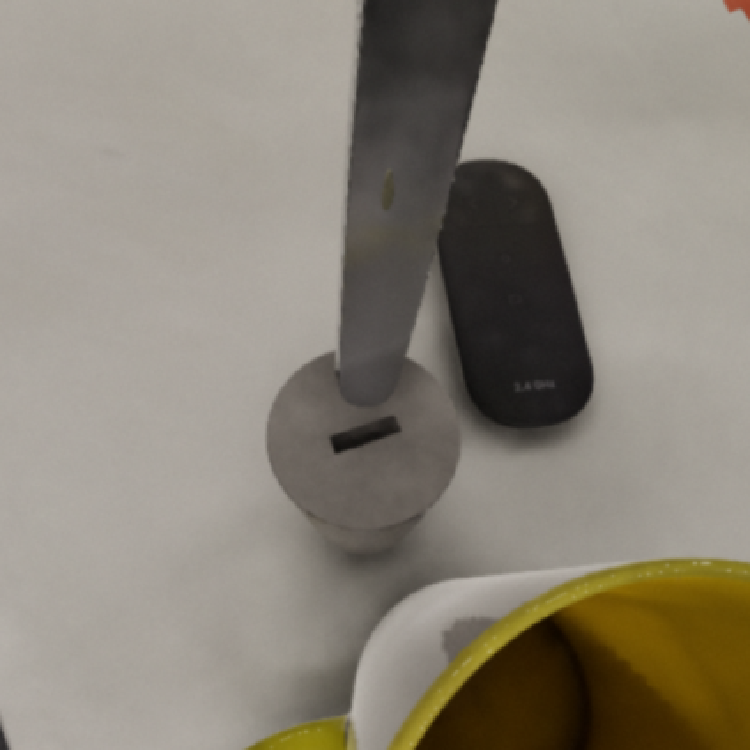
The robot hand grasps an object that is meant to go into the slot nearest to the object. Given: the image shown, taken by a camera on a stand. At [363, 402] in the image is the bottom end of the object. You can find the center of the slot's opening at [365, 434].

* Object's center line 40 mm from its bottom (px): [404, 132]
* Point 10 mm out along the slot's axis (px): [365, 413]
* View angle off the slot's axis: 23°
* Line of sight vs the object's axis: 57°
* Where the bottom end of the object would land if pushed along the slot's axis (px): [363, 410]
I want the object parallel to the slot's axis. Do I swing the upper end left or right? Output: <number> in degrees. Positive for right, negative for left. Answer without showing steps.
-7
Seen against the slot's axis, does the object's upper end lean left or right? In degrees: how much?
Right, 7°
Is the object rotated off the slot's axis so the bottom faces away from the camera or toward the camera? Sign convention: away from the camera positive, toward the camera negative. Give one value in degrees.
-29
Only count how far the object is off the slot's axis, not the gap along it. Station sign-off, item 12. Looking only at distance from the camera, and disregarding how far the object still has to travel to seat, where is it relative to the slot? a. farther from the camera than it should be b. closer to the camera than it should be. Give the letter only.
a
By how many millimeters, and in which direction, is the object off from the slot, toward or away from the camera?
6 mm away from the camera
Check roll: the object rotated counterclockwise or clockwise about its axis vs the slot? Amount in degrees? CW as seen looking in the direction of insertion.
Clockwise, 9°
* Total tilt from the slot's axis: 30°
